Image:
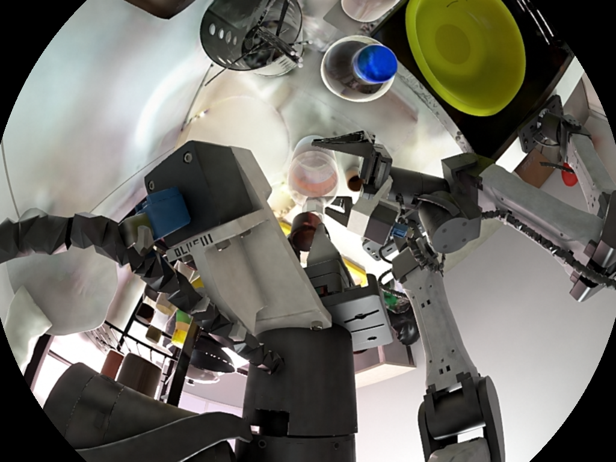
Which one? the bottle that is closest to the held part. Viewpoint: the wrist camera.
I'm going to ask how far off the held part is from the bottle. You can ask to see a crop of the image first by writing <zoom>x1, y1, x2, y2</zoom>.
<zoom>270, 180, 370, 280</zoom>
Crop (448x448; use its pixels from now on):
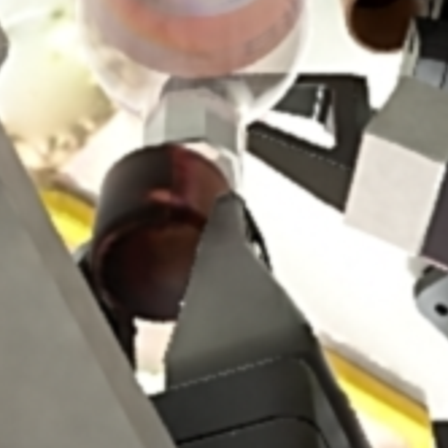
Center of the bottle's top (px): (192, 179)
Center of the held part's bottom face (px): (165, 201)
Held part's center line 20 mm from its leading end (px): (160, 261)
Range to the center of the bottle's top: 21.0 cm
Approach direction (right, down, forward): [0.03, -0.62, 0.79]
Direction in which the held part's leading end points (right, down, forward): [0.05, -0.59, 0.81]
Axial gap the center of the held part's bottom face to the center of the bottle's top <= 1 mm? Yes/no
No
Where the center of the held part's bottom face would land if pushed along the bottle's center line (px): (166, 177)
